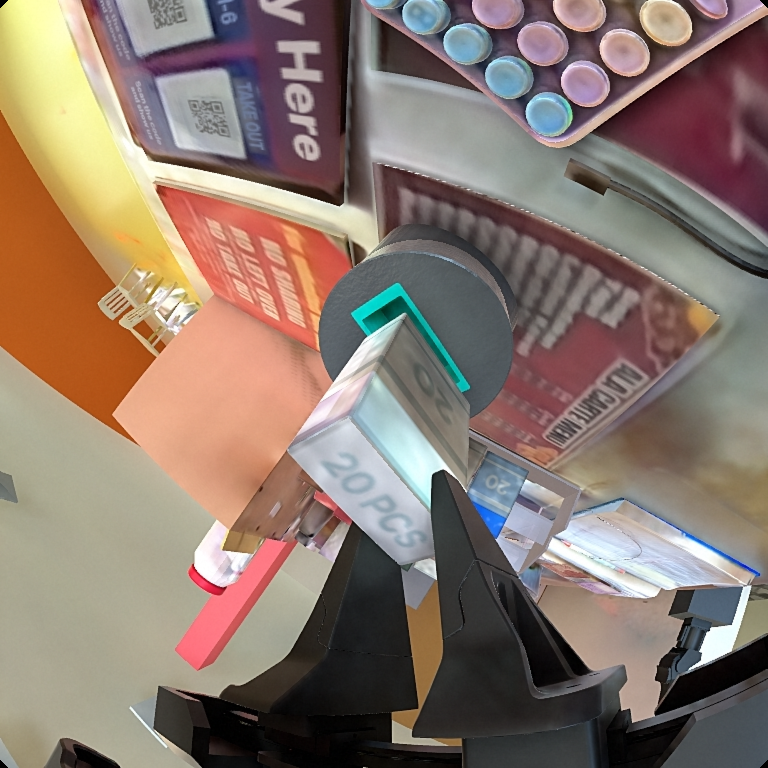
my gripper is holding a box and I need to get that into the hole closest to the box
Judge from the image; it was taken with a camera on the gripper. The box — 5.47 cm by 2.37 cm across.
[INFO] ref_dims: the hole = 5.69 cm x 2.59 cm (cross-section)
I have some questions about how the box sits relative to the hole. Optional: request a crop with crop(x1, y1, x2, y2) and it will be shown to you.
crop(260, 230, 600, 570)
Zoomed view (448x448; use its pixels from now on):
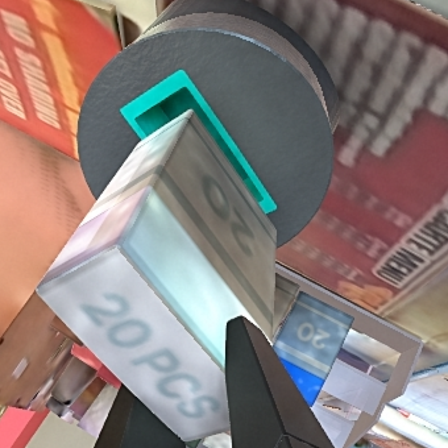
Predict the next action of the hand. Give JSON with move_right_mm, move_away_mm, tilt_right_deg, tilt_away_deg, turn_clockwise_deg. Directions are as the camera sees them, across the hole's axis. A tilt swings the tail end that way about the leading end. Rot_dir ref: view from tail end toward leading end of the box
{"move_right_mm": -6.5, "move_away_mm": 3.2, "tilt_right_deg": 0, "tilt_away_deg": 4, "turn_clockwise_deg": 1}
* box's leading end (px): (209, 187)
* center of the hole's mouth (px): (200, 159)
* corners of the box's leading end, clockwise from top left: (137, 143), (191, 107), (277, 230), (223, 257)
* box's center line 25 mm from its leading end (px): (198, 222)
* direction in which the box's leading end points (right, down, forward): [0.21, -0.46, 0.86]
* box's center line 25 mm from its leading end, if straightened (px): (197, 226)
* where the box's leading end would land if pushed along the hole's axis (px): (218, 157)
